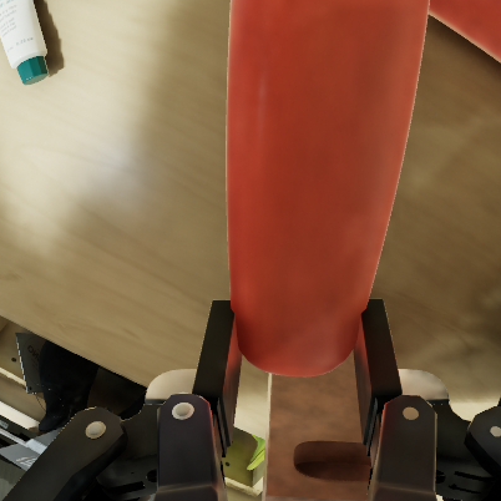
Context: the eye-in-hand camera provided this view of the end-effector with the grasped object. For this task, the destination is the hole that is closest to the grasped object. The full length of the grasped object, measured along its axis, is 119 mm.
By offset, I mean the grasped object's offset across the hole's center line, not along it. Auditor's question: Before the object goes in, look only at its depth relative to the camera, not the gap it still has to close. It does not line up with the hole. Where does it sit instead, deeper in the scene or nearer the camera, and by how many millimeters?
Deeper in the scene, 7 mm
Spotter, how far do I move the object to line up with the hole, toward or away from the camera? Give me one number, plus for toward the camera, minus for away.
+7 mm
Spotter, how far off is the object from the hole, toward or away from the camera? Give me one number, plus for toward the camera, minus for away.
-7 mm
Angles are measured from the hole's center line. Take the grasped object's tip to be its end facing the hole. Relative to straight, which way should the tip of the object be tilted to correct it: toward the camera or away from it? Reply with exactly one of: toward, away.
toward
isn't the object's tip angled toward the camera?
no
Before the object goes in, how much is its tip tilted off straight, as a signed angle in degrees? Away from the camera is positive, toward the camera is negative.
+4.0°
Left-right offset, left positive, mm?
23 mm
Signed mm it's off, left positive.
23 mm
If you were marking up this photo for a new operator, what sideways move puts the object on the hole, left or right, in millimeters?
Right, 23 mm
